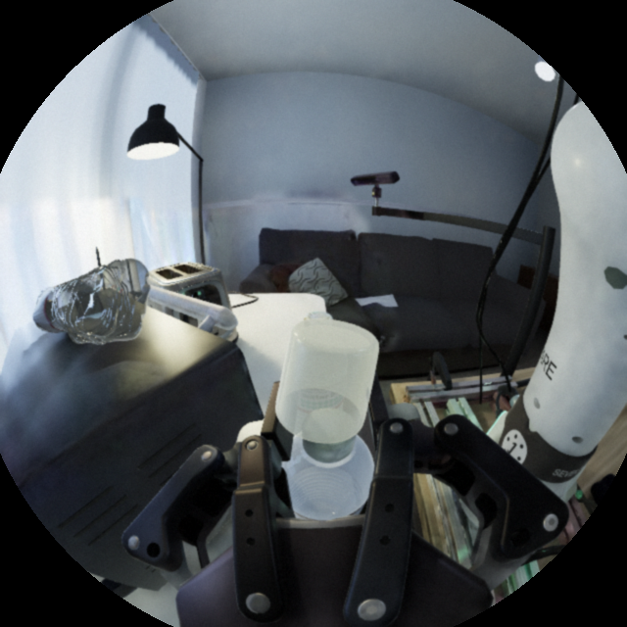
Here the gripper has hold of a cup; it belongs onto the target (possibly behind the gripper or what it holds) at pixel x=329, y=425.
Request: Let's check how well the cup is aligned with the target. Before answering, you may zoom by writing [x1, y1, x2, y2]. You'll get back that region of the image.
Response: [210, 280, 400, 470]
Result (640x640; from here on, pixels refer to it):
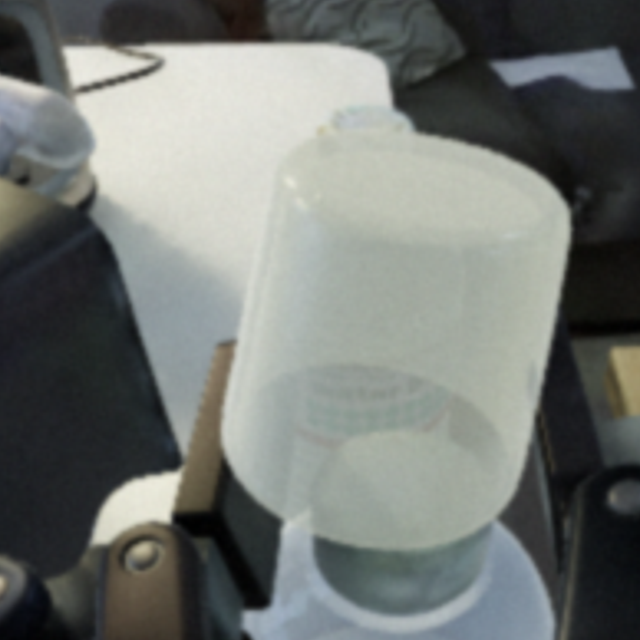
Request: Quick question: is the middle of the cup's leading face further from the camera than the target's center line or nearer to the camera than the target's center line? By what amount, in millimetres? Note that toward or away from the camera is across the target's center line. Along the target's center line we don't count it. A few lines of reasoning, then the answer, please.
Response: Bottom at (372, 443), target at (404, 489)
Gap along the axis ≈ 13.0 mm
Pushed straight on, it lands at (370, 502)
Its miss has a component of 14.7 px nearer to the camera
Scale that way ≈ 5.29 px/mm
Offset = 14.7 / 5.29 = 2.8 mm
Answer: Nearer, 2.8 mm
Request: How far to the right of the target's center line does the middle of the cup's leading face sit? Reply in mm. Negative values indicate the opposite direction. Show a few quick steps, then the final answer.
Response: Bottom at (372, 443), target at (404, 489)
Gap along the axis ≈ 13.0 mm
Pushed straight on, it lands at (370, 502)
Its miss has a component of 33.0 px to the left
Scale that way ≈ 7.03 px/mm
Offset = 33.0 / 7.03 = 4.7 mm
Answer: -4.7
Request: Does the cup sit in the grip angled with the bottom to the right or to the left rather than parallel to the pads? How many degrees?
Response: Left, 21°
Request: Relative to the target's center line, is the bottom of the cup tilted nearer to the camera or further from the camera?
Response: Nearer
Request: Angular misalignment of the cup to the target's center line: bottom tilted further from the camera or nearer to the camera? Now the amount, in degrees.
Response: Nearer, 8°
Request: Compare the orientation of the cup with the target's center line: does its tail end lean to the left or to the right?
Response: Right
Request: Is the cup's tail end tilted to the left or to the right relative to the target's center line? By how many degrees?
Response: Right, 8°
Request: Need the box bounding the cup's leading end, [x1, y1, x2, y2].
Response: [222, 359, 518, 551]
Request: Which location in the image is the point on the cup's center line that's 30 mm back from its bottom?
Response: (414, 241)
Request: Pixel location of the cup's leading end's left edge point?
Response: (224, 416)
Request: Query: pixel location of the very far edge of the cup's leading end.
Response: (376, 362)
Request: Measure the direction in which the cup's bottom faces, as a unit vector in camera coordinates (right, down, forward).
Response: [-0.15, 0.95, 0.27]
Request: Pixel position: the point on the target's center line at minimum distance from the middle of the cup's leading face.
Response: (408, 429)
